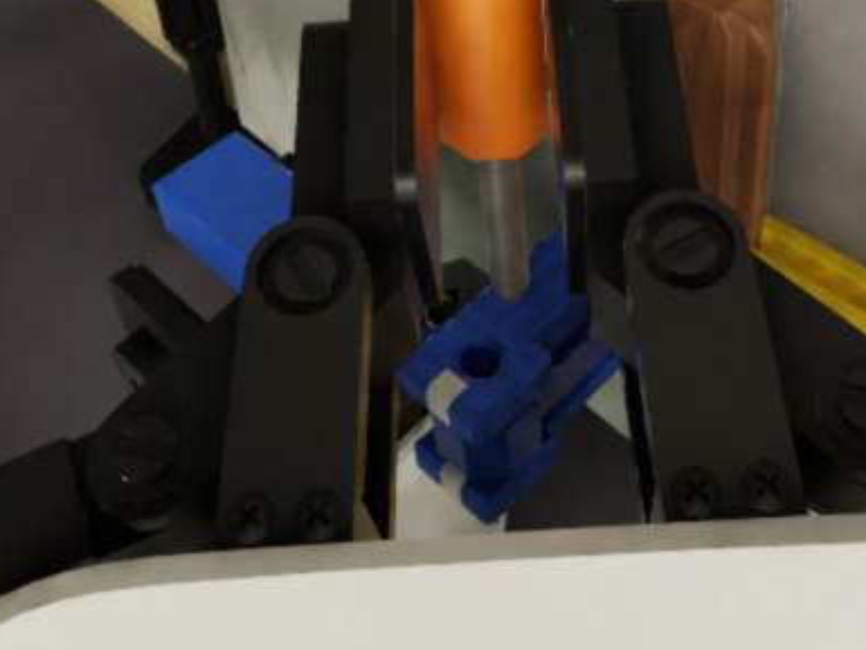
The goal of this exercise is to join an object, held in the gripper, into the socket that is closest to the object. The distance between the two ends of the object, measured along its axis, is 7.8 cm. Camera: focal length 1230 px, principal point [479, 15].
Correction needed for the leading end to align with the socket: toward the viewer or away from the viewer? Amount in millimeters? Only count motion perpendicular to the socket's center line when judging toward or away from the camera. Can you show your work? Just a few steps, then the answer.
Leading end at [511, 296], socket at [479, 357]
Gap along the axis ≈ 16.5 mm
Pushed straight in, it lands at [516, 361]
Its miss has a component of 8.0 px toward the viewer
Scale that way ≈ 5.05 px/mm
Offset = 8.0 / 5.05 = 1.6 mm
So: 1.6 mm away
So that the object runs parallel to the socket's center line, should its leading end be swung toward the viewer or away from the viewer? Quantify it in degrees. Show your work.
Leading end at [511, 296]
50 mm back along its center line: [486, 43]
If it were straight, that would be at [490, 46]
The difference has a component of 3.3 px away from the viewer
At about 4.78 px/mm, that's 3.3 / 4.78 = 0.7 mm
Its tail end leans asin(0.7 / 50) = 1° that way, so its leading end points toward the viewer
So: 1 deg away
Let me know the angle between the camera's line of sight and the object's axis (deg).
41
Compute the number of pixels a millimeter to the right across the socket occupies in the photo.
6.1
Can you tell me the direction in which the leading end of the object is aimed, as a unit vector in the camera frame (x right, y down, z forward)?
[0.08, 0.80, 0.60]
